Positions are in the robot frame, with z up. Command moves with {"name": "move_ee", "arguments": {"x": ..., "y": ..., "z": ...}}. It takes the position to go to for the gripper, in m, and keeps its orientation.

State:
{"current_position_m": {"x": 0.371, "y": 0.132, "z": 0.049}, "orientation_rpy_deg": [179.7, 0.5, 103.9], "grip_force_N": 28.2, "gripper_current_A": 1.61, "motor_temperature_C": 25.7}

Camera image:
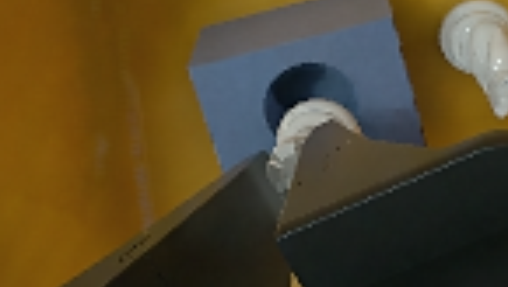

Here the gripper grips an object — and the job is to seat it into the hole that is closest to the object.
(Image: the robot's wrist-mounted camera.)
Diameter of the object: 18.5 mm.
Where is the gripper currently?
{"x": 0.371, "y": 0.132, "z": 0.049}

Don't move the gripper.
{"name": "move_ee", "arguments": {"x": 0.371, "y": 0.132, "z": 0.049}}
